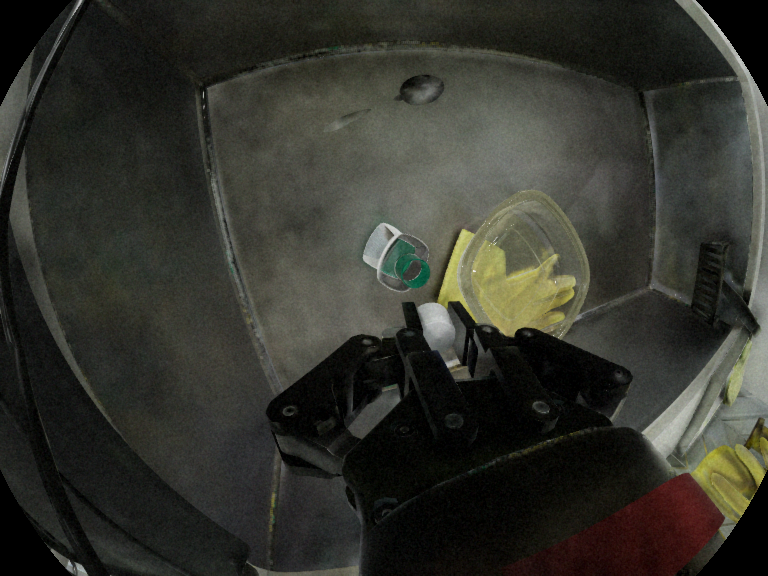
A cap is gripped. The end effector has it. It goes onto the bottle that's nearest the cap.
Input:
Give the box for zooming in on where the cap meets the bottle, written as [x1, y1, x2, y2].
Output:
[360, 230, 490, 360]
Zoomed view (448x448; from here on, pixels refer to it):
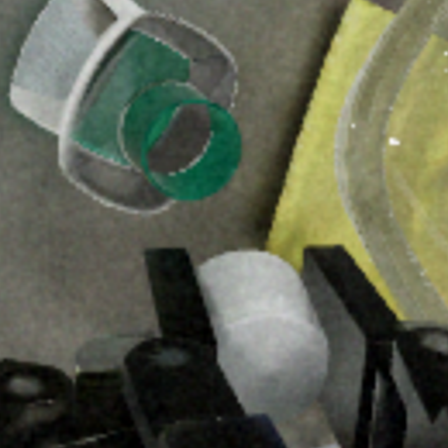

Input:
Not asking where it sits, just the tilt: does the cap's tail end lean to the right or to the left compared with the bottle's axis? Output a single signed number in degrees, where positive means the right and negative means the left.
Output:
-7.7

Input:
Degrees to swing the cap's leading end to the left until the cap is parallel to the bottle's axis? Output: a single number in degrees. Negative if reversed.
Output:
7.7

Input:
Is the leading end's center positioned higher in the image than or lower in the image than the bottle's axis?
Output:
Lower

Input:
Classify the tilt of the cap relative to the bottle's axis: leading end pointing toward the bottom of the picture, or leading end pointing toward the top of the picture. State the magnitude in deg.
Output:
Up, 10.9°

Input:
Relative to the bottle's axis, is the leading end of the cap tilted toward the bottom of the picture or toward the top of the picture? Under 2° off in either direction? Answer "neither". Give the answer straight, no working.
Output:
Up

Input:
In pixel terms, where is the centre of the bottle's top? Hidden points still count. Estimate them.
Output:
x=192, y=150

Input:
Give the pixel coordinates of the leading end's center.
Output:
x=239, y=307

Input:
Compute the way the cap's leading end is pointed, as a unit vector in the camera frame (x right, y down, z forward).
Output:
[-0.06, -0.47, 0.88]

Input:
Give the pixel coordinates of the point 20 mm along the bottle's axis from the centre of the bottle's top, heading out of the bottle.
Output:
x=226, y=178

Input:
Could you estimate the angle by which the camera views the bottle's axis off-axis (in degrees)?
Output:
22.6°

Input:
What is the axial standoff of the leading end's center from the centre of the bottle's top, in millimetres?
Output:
31.5 mm

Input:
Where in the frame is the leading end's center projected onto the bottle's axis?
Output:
x=249, y=198

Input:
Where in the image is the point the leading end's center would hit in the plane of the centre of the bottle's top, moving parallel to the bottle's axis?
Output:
x=185, y=246
